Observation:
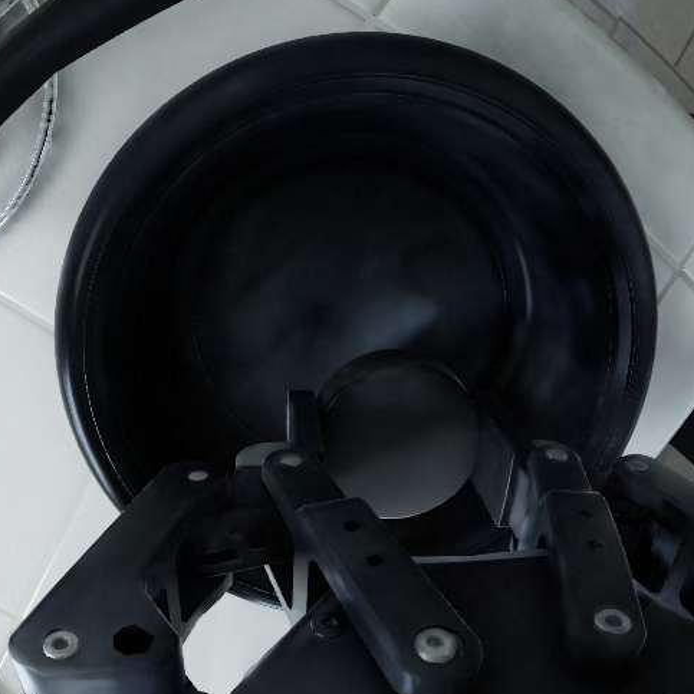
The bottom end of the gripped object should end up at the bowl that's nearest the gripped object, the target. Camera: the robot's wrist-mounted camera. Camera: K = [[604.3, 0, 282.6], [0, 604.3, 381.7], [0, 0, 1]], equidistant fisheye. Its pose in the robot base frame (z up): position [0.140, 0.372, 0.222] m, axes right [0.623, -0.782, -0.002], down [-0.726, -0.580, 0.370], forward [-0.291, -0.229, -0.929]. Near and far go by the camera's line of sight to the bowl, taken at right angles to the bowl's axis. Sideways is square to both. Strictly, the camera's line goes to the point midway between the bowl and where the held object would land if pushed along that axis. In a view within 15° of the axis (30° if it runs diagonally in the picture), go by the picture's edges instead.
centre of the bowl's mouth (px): [374, 373]
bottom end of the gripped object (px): [391, 426]
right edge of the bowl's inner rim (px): [623, 276]
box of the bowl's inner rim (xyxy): [94, 77, 626, 592]
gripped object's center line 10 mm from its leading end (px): [397, 442]
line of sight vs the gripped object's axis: 28°
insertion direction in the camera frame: [0.00, -0.37, 0.93]
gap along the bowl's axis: 2.9 mm

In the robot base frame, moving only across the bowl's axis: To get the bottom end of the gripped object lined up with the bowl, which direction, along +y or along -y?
+y

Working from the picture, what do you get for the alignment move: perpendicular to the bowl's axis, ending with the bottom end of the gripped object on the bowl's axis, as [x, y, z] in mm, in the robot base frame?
[8.1, 13.0, 0.0]

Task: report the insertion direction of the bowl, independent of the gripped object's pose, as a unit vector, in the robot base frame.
[0.00, 0.00, -1.00]

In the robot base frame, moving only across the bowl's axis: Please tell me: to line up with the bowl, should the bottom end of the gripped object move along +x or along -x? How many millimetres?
8.1 mm +x

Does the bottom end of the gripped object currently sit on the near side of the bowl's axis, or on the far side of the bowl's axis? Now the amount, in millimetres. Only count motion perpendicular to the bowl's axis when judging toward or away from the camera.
15.3 mm to the far side

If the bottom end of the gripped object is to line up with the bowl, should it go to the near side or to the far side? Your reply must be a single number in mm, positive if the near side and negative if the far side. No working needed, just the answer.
15.3
